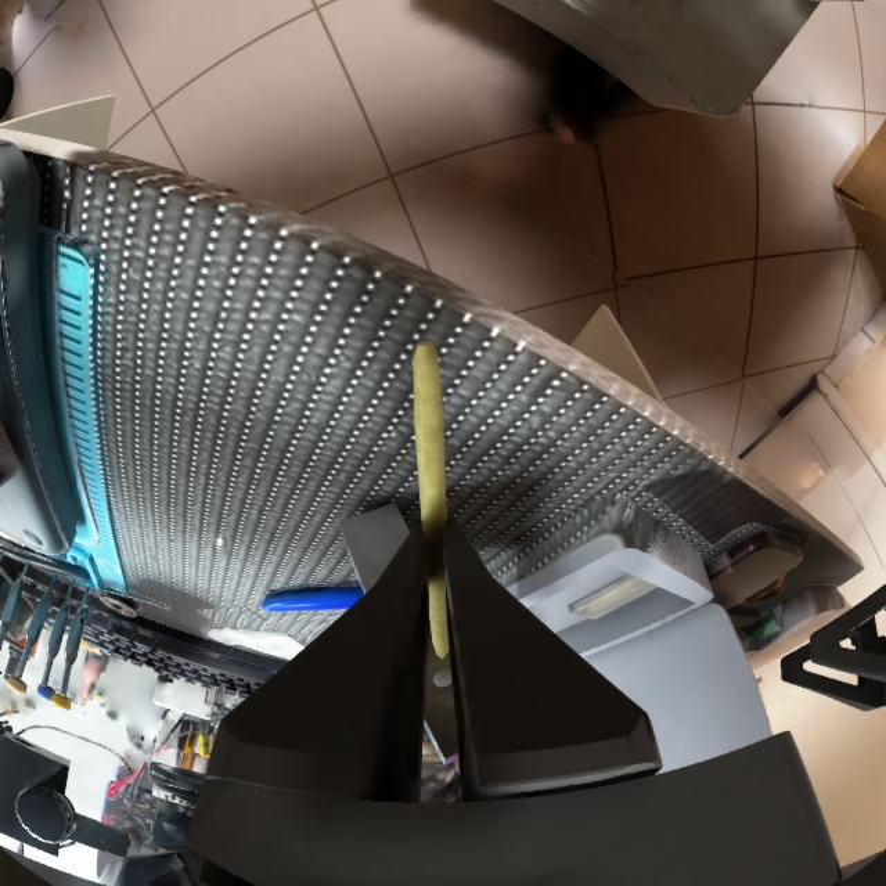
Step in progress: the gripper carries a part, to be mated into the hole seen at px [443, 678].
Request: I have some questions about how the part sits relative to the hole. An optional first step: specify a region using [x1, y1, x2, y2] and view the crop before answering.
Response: [380, 580, 520, 720]
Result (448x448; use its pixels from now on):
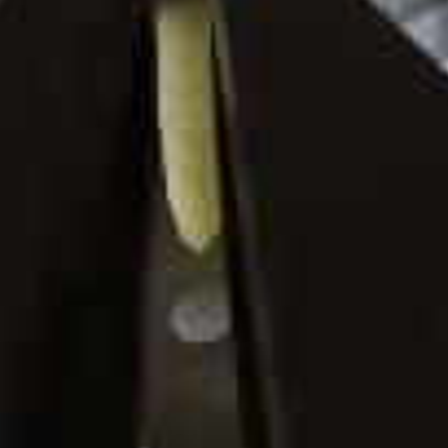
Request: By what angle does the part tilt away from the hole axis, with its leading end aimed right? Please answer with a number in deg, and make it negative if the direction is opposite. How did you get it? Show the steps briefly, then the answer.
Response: Leading end at (200, 245)
30 mm back along its center line: (189, 71)
If it were straight, that would be at (199, 148)
The difference has a component of 9.4 px left
At about 11.24 px/mm, that's 9.4 / 11.24 = 0.8 mm
Its back end leans asin(0.8 / 30) = 2° that way, so its leading end points right
So: 2
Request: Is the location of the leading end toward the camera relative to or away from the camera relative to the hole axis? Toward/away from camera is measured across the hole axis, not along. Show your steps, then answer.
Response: Leading end at (200, 245), hole at (204, 315)
Gap along the axis ≈ 1.3 mm
Pushed straight in, it lands at (200, 249)
Its miss has a component of 66.0 px away from the camera
Scale that way ≈ 8.82 px/mm
Offset = 66.0 / 8.82 = 7.5 mm
So: Away
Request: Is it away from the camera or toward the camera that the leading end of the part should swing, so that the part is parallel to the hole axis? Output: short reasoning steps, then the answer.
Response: If it were straight, the part would be seen about 17° from end-on
It's seen about 32° from end-on
Its back end leans 32 - 17 = 15° away from the camera, so its leading end points toward the camera
So: Away
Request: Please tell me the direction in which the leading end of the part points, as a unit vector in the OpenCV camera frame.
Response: [0.03, 0.87, 0.50]
